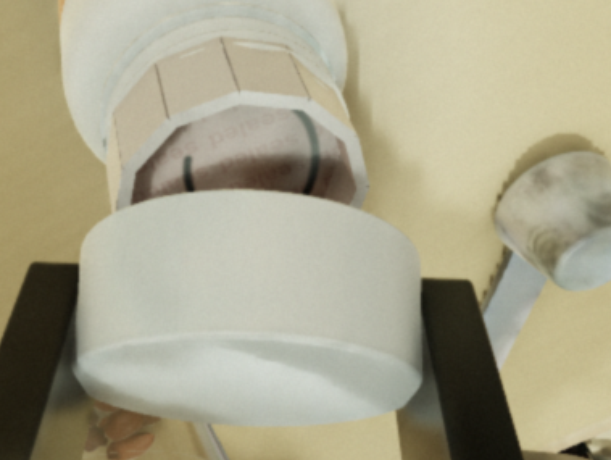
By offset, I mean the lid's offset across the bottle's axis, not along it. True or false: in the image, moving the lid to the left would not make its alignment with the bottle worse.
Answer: False

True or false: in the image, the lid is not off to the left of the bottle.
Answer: False

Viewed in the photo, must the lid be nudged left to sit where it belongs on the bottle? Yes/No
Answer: No

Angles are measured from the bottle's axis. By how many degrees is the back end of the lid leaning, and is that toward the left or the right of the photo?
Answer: 17°, toward the left.

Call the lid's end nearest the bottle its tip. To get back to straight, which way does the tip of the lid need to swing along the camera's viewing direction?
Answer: Away from the camera

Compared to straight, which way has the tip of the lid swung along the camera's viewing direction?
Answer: Toward the camera

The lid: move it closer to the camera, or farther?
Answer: Farther
